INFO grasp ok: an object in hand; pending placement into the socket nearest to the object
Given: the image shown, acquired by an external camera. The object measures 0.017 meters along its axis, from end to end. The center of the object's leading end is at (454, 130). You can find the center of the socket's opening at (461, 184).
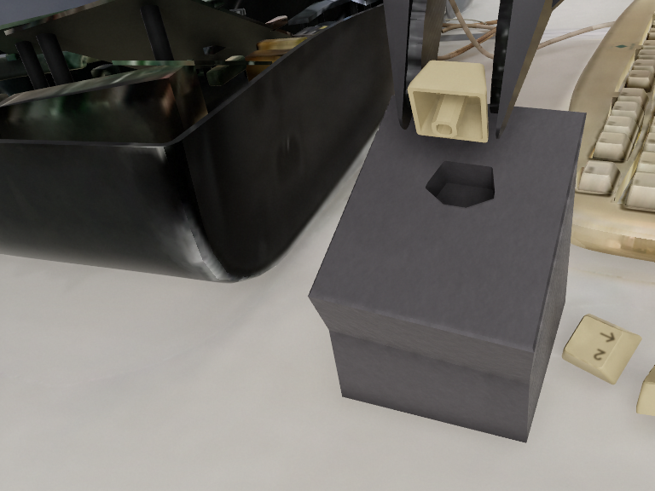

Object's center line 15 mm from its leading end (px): (449, 87)
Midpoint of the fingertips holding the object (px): (449, 135)
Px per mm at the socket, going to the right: 3.8
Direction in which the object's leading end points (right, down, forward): [0.26, 0.46, 0.85]
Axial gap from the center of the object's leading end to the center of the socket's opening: 21 mm
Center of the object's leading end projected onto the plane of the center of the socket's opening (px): (458, 182)
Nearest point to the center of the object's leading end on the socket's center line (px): (457, 133)
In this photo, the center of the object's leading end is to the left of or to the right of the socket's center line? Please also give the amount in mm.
Left, 1 mm
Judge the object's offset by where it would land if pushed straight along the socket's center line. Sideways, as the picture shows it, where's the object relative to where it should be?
Too far left
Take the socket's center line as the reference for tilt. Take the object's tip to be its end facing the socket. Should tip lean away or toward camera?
toward
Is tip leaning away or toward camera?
away
